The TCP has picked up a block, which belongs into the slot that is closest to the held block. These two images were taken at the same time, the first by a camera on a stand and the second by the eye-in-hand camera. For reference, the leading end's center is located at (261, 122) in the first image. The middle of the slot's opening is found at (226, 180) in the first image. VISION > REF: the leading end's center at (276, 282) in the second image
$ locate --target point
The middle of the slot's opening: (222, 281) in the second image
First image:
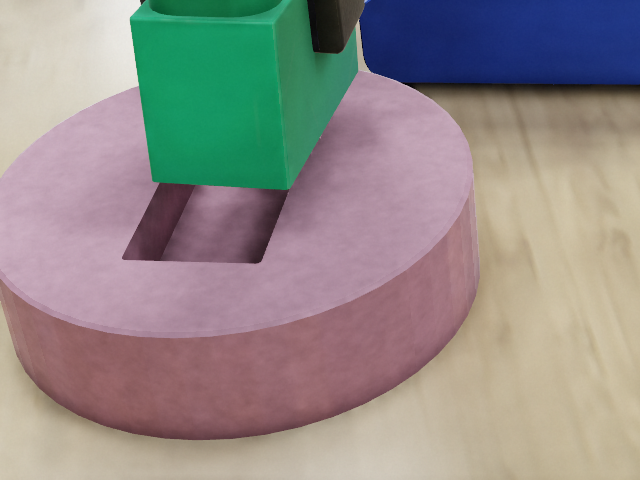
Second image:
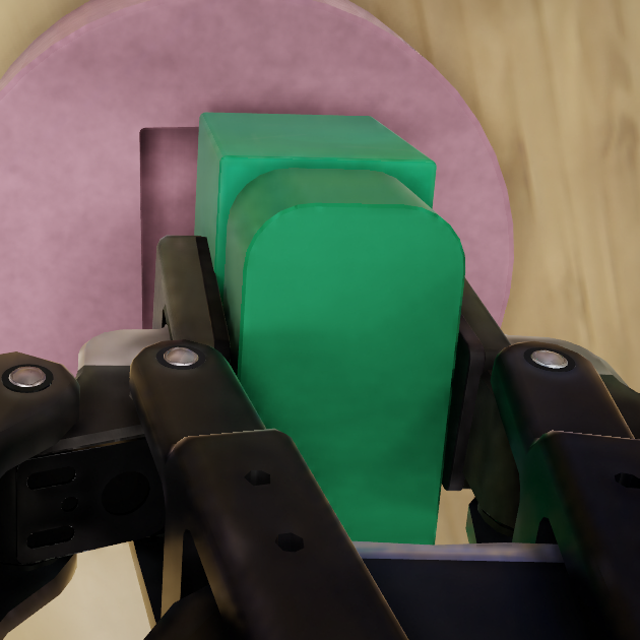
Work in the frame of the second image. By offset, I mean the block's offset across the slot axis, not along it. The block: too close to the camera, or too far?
Too close

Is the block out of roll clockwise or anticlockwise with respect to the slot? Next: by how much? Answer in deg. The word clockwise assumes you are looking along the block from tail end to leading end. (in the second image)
2.6° clockwise

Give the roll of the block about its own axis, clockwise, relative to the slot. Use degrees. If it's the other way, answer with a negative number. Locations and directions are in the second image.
2.6

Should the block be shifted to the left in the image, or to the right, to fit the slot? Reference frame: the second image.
It should be shifted to the left.

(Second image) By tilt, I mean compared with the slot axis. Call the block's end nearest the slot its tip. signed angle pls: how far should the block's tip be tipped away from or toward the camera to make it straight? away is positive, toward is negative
-5.5°

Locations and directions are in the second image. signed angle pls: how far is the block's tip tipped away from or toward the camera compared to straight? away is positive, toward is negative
+5.5°
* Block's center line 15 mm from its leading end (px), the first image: (255, 62)
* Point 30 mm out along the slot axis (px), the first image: (205, 67)
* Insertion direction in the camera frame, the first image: [0.12, 0.81, 0.57]
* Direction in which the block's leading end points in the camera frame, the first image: [0.07, 0.87, 0.49]
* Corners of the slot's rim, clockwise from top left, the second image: (139, 127), (309, 125), (296, 419), (143, 420)
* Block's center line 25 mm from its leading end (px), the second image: (299, 332)
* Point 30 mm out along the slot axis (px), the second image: (235, 354)
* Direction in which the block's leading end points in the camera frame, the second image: [0.00, -0.25, 0.97]
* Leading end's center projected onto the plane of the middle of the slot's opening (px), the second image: (268, 255)
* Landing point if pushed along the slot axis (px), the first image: (268, 168)

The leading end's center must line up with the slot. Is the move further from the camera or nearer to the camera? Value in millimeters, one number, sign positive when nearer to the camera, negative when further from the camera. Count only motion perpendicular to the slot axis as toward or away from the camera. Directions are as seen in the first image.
2.1

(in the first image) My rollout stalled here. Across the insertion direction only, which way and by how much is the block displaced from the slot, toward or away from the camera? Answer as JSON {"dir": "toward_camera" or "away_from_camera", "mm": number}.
{"dir": "away_from_camera", "mm": 2.1}

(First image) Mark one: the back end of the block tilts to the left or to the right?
right

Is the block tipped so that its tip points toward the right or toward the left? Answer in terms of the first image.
Its tip points toward the left.
